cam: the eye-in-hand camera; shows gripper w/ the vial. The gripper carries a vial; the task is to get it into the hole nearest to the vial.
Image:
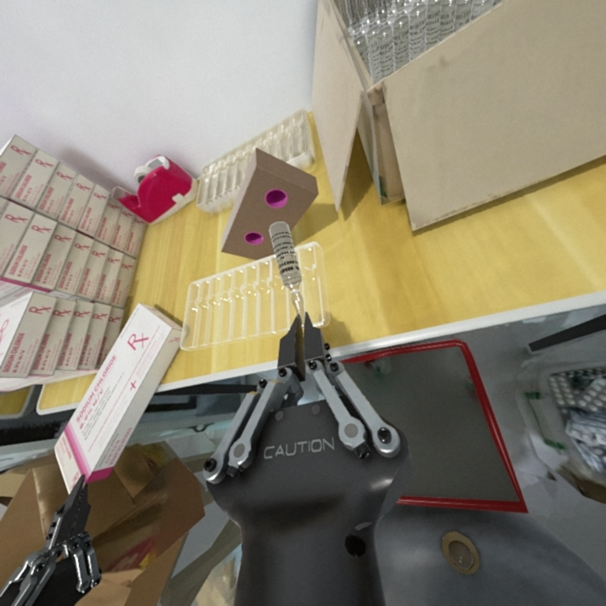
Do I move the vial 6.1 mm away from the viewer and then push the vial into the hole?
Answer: Not yet. That move goes the wrong way. Tilt the vial's tail end 10° to the left and 13° toward the viewer, pivoting on its leading end. Move the vial 6.1 mm toward the viewer. Then guide it straight in.
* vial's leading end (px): (278, 226)
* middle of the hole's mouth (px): (276, 198)
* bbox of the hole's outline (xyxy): [266, 190, 286, 207]
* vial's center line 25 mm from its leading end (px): (285, 252)
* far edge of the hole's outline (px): (276, 207)
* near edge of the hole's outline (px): (275, 190)
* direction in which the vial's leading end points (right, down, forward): [-0.25, -0.95, 0.17]
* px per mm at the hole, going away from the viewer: 0.9
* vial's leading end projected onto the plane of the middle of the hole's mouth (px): (276, 204)
